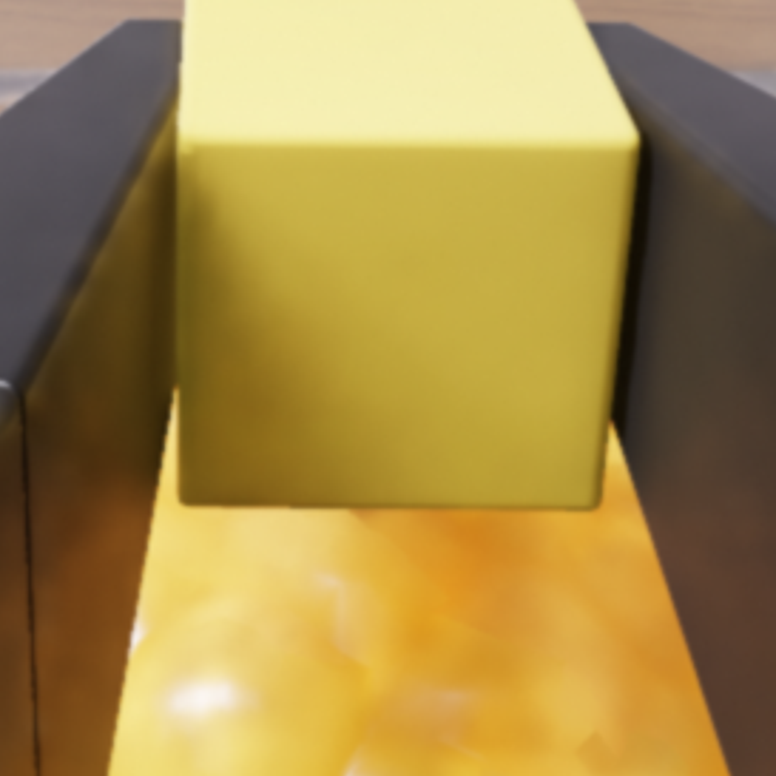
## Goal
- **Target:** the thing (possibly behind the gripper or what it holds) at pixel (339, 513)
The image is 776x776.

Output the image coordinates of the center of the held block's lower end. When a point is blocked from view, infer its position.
[372, 383]

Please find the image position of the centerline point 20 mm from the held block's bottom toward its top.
[386, 105]

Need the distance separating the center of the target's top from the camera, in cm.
12.9 cm

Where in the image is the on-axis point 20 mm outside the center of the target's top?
[325, 277]

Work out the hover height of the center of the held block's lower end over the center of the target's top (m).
0.0164 m

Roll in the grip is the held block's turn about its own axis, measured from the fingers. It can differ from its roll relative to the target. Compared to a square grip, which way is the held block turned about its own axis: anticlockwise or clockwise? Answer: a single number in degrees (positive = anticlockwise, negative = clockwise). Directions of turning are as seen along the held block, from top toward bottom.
0

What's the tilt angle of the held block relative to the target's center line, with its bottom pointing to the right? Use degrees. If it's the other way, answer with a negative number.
-5

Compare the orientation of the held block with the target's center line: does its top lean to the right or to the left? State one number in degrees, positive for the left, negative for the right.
-5

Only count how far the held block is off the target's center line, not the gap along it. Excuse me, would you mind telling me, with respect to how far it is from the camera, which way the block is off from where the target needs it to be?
Too near the camera

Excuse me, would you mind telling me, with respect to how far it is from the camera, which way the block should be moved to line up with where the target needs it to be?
Farther from the camera

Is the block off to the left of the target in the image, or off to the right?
It's off to the right.

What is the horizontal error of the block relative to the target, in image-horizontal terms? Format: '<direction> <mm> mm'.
right 2.8 mm

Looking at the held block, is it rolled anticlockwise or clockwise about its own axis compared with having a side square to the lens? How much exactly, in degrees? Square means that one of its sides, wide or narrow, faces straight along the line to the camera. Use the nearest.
anticlockwise, 6°
